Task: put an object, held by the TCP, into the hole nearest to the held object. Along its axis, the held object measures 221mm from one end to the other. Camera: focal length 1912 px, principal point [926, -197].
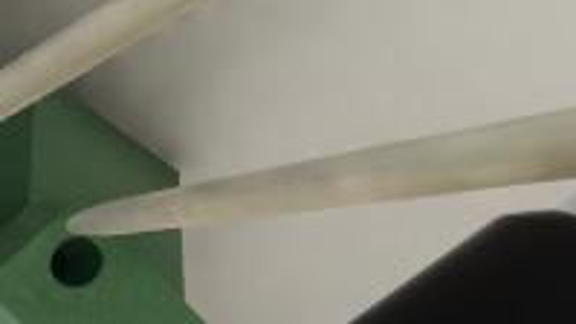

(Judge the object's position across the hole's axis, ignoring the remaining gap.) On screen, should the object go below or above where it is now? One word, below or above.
below

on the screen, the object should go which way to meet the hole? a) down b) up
a
